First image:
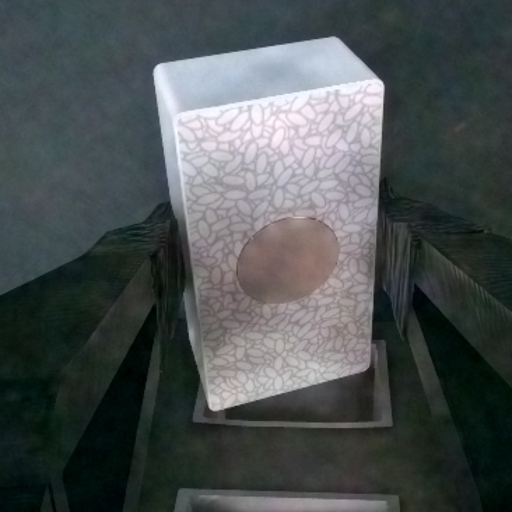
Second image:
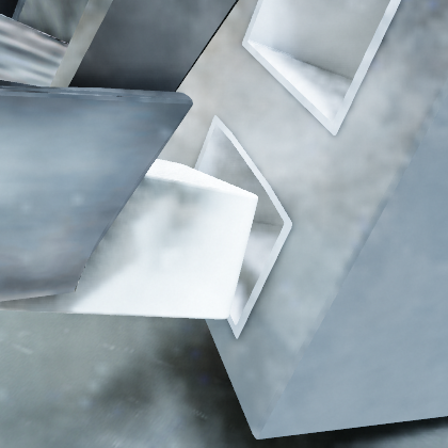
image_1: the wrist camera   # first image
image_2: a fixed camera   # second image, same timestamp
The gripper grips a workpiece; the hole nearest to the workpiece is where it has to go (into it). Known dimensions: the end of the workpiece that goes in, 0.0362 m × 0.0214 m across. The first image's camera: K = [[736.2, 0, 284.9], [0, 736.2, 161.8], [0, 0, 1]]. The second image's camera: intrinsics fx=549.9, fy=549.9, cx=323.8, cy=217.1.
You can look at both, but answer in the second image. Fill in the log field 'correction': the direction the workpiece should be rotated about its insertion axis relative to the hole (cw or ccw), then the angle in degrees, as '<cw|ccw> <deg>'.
cw 21
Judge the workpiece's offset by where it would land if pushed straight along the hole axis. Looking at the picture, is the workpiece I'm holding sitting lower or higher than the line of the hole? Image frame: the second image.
lower
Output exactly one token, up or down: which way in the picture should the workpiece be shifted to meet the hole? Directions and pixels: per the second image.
up
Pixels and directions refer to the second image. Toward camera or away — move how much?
1.8 mm away from the camera.
